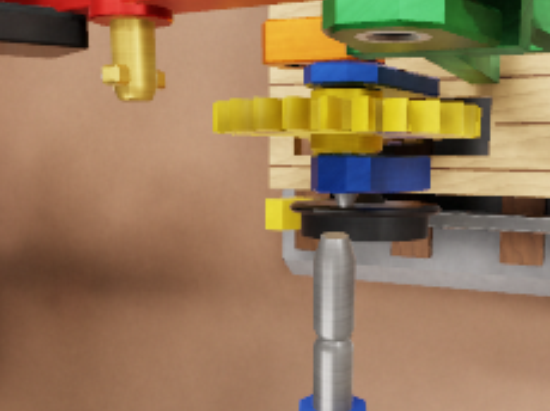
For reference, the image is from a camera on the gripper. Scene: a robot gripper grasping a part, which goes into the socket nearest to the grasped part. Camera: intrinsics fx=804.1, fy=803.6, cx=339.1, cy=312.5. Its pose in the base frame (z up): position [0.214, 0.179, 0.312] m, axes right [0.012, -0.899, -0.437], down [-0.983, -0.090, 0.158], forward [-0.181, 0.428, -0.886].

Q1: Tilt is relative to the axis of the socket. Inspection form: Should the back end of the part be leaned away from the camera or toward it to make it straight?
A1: The back end should be leaned 11° toward the camera.
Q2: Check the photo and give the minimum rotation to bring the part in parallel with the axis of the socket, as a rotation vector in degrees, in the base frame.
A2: [0, 10, 5]
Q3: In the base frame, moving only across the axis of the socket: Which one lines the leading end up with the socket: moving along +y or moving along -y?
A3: -y
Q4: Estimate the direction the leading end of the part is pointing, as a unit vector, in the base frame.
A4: [0.98, -0.09, 0.17]
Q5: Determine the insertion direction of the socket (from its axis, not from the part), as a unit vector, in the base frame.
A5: [1.00, 0.00, 0.01]
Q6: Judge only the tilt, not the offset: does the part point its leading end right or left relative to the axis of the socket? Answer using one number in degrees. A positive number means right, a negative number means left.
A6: 1
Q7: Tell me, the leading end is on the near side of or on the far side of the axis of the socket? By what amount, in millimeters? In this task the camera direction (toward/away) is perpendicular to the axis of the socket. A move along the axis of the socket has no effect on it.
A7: Hard to tell from this view: probably between 6.0 mm to the near side and 4.0 mm to the far side. A closer look or another angle would help.
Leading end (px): (334, 235)
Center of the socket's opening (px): (392, 36)
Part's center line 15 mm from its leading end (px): (333, 320)
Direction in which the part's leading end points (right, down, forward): [0.02, -0.93, -0.37]
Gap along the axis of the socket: 31.1 mm
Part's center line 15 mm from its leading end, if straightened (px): (334, 325)
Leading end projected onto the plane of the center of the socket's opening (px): (336, 35)
